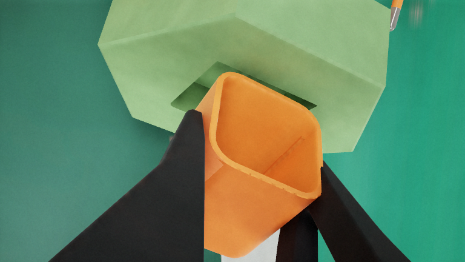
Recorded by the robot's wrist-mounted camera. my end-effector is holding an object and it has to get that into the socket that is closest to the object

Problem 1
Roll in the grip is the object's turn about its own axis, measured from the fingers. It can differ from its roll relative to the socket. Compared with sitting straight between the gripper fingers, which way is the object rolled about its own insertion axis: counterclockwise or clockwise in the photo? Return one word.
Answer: clockwise
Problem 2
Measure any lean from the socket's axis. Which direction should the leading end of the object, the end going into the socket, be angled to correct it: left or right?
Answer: right
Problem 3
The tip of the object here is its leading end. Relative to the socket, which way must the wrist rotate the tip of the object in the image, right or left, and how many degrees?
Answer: Right, 3.9 degrees
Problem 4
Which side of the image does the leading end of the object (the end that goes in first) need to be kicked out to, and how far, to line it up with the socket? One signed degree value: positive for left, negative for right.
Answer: -3.9°
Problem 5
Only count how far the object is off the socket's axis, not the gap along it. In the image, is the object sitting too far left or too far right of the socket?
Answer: Right
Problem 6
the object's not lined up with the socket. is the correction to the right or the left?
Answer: to the left
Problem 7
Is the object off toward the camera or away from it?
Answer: toward
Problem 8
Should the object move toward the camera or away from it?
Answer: away
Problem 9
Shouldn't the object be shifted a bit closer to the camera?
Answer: No
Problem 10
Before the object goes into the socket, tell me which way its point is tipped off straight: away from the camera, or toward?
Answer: Away
